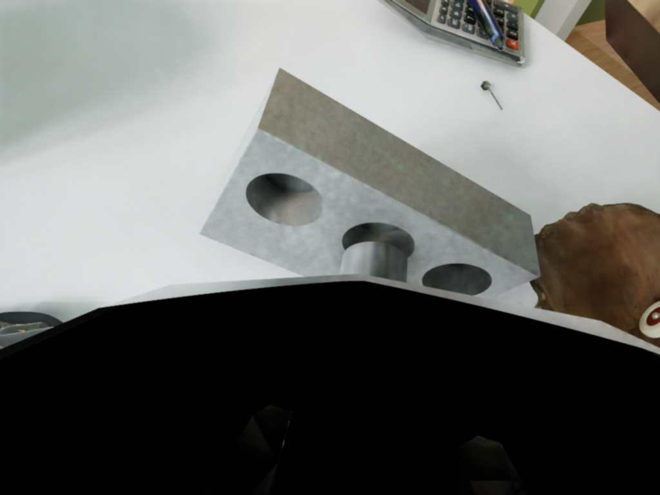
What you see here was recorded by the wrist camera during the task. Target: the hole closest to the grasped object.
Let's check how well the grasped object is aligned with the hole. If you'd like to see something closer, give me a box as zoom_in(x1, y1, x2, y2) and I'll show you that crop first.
zoom_in(270, 140, 430, 300)
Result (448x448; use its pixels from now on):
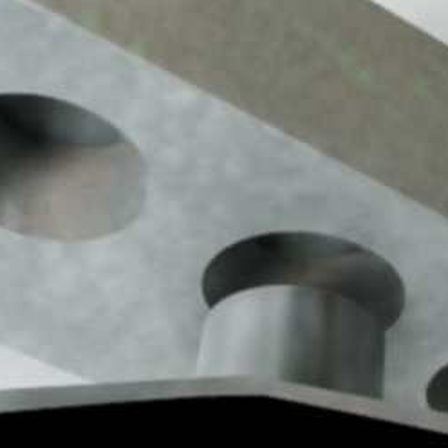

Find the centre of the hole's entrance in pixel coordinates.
(302, 294)

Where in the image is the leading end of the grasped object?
(294, 333)

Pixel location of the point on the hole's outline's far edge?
(297, 349)

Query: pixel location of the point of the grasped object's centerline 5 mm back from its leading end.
(291, 362)

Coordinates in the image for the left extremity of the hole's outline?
(201, 285)

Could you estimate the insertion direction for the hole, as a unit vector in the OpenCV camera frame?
[0.14, -0.82, 0.56]

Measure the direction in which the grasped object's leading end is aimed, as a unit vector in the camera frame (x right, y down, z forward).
[0.15, -0.83, 0.53]

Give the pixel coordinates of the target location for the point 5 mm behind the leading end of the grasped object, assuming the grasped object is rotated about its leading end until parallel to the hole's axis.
(291, 361)

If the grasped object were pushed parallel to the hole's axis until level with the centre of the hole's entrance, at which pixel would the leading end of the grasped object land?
(295, 323)

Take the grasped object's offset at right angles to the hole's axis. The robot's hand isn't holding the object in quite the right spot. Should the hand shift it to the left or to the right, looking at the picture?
It should shift it to the right.

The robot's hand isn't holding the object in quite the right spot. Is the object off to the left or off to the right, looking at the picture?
It's off to the left.

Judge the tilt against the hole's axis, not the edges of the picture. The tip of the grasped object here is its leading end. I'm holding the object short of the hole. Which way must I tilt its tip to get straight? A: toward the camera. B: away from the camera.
B

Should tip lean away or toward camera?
away

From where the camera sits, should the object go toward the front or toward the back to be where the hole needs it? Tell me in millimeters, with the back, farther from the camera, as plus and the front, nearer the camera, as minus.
-7.5 mm

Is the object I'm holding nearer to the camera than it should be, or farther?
It's farther than it should be.
